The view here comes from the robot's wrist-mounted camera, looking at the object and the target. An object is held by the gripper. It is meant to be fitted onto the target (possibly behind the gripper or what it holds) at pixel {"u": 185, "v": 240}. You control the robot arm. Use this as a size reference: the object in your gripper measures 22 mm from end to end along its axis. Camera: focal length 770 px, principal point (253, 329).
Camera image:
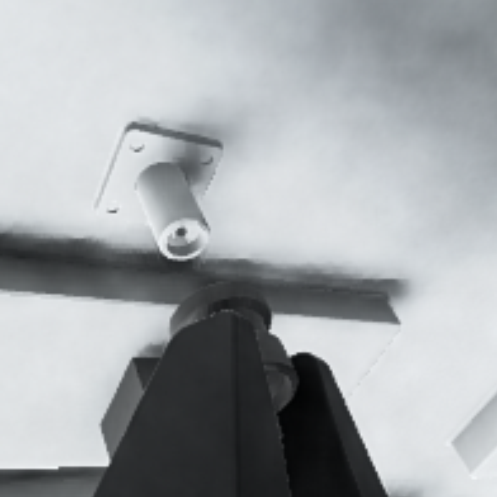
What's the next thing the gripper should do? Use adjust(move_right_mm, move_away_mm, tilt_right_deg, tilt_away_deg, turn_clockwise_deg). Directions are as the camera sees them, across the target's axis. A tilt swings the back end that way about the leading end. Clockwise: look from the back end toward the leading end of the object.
adjust(0.3, -1.7, 1, 0, 0)
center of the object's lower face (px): (217, 316)
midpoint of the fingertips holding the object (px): (243, 344)
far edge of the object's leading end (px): (230, 344)
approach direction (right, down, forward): [-0.34, -0.71, 0.61]
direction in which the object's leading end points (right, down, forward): [-0.33, -0.72, 0.61]
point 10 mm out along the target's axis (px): (205, 284)
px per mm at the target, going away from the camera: 4.7
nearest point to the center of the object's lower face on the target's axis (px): (216, 308)
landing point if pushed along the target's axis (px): (187, 248)
